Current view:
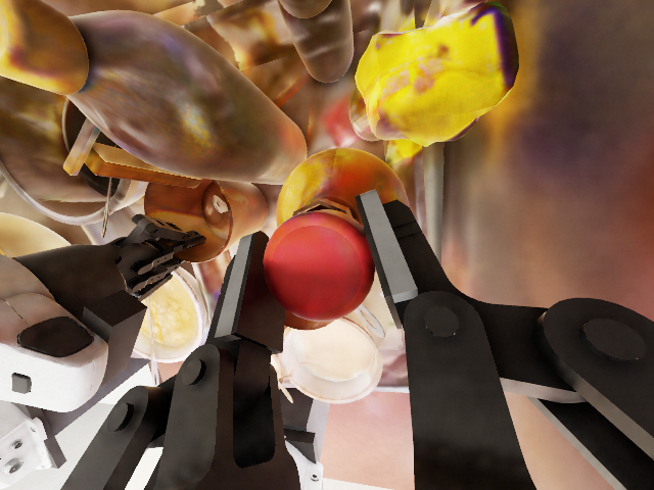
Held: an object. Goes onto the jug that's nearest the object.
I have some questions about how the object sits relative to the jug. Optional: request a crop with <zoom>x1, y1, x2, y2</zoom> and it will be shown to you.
<zoom>220, 170, 400, 350</zoom>
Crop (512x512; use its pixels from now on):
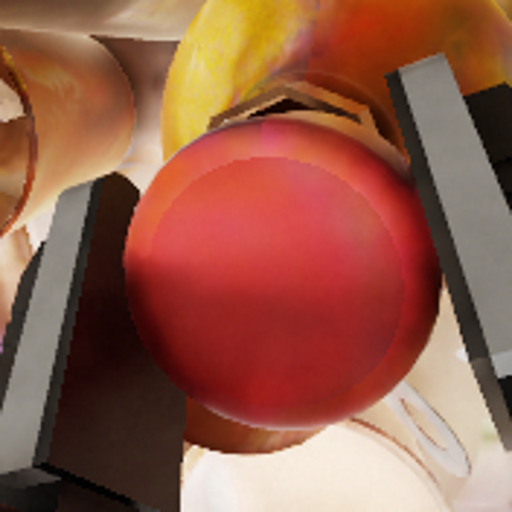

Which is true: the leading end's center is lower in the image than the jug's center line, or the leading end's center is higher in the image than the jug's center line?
Lower

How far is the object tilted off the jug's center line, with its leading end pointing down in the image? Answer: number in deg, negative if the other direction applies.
+3

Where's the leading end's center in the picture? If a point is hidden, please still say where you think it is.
(305,238)

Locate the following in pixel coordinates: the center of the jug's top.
(285,190)

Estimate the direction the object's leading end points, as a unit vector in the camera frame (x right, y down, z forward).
[0.16, -0.19, 0.97]

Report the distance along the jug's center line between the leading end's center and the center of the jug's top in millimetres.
4.2 mm

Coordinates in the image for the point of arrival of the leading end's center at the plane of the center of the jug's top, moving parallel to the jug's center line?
(311,230)

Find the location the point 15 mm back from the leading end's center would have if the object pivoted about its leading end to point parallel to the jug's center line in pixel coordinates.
(282,274)
